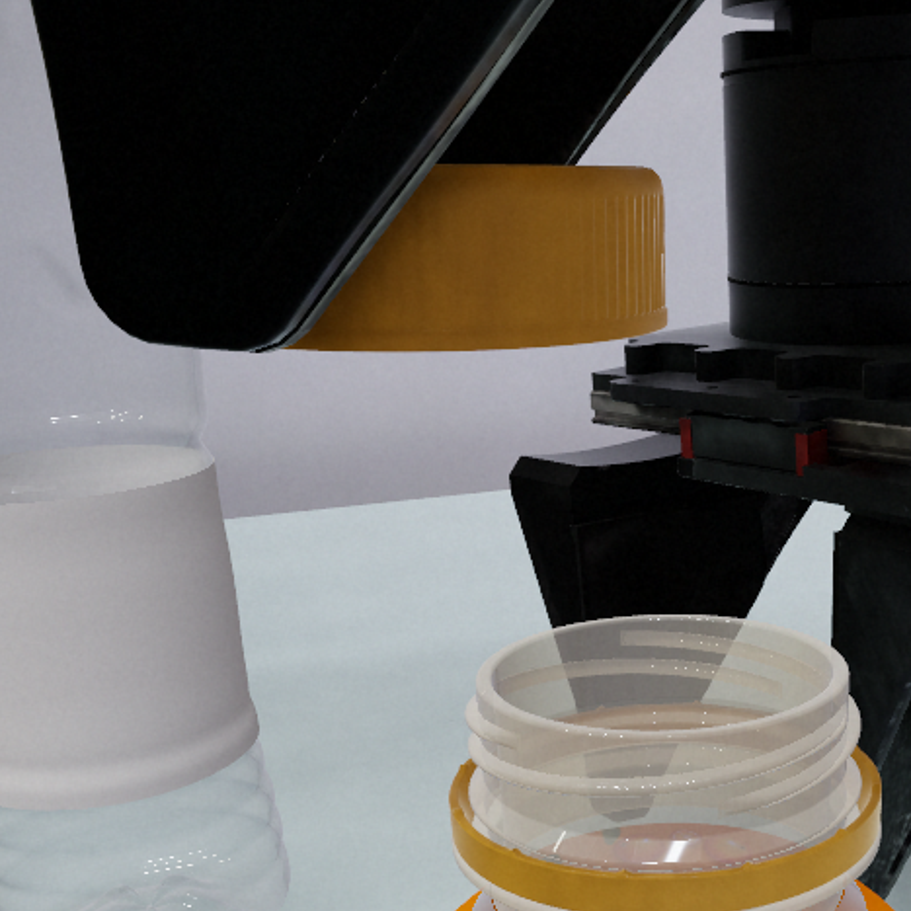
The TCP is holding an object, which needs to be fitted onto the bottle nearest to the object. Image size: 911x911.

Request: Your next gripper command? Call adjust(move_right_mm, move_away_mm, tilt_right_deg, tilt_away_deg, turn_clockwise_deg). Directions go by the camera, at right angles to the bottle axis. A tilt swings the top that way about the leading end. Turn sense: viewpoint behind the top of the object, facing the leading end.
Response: adjust(18.3, -3.8, -2, 1, 0)
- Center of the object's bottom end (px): (427, 322)
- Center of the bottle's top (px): (663, 665)
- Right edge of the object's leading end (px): (666, 322)
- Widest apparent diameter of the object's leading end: 495 px
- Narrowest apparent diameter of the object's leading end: 51 px
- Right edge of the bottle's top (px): (848, 655)
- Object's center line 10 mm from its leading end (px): (418, 191)
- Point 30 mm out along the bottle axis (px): (651, 314)
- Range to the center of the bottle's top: 12.2 cm
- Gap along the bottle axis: 30 mm
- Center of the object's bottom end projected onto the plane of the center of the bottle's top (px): (459, 664)
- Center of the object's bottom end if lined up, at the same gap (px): (651, 319)
